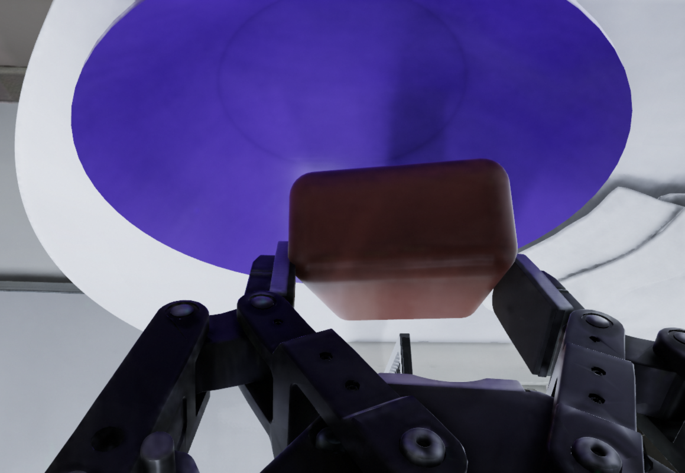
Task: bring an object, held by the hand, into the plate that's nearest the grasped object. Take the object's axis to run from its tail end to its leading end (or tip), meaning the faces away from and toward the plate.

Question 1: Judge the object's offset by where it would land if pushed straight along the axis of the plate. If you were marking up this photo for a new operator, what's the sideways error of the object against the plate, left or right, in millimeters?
Right, 22.1 mm
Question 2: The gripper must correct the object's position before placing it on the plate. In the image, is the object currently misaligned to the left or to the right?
To the right
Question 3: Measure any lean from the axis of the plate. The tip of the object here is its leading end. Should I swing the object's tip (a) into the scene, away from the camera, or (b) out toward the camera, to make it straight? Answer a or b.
a
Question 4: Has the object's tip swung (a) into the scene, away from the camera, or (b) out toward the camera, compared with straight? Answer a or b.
b
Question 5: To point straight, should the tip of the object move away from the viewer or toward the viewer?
away
